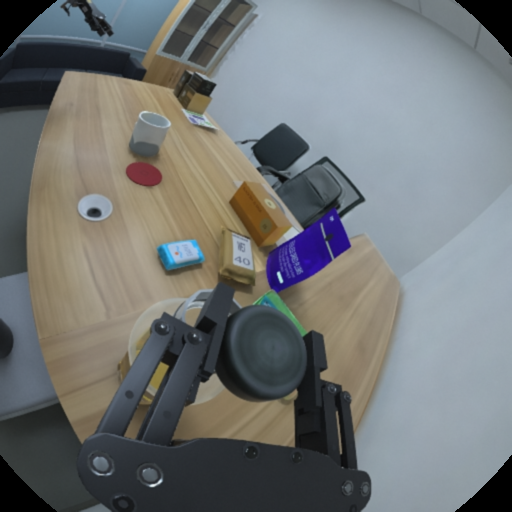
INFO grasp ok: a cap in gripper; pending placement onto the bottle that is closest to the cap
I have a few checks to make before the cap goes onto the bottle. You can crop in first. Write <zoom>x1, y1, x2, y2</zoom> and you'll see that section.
<zoom>100, 210, 330, 440</zoom>
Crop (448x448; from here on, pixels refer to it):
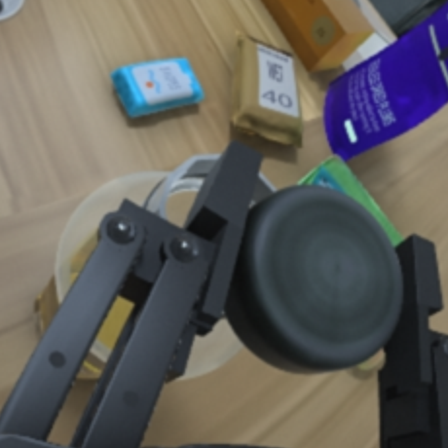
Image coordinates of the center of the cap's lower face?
(302, 283)
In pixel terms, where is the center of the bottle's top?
(230, 218)
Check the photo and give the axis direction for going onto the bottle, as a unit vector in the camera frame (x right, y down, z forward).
[-0.57, 0.56, 0.60]
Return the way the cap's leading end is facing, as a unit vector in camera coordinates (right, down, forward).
[-0.54, 0.56, 0.63]
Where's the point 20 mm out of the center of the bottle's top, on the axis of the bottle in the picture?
(273, 184)
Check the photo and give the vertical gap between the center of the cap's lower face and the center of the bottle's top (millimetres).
8.7 mm
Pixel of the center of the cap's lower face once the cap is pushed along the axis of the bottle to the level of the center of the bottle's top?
(281, 292)
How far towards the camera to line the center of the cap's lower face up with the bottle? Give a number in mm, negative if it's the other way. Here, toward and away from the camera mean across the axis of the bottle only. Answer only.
1.6
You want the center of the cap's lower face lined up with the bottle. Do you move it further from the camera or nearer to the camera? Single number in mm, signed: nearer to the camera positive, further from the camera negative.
1.6
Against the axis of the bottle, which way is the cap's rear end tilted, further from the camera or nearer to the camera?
Nearer
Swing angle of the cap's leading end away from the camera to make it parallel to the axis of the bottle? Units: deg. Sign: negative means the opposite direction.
-2
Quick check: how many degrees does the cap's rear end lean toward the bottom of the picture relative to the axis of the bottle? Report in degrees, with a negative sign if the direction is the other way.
0
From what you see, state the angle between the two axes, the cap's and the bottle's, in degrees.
2°
